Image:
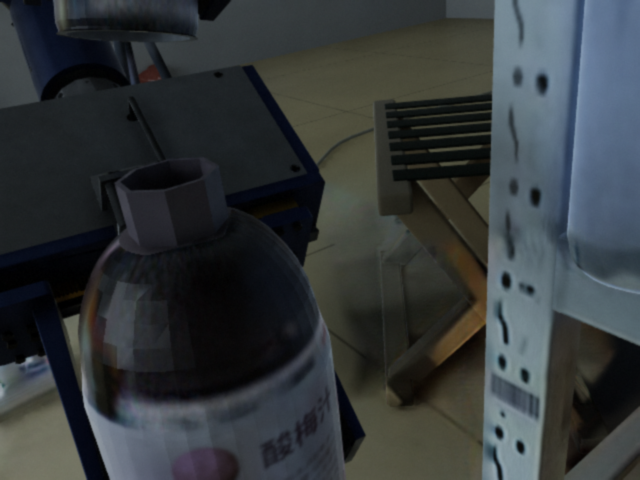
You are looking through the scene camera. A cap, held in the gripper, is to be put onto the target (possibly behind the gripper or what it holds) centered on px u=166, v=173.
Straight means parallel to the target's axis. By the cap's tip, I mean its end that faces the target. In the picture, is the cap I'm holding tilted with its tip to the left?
Yes
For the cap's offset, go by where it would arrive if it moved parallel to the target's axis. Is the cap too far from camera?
Yes
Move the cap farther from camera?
No
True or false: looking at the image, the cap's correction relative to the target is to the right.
True
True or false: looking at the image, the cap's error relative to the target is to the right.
False
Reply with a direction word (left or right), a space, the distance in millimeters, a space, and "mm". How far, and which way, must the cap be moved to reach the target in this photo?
right 1 mm
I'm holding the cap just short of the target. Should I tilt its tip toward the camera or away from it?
Away from the camera.
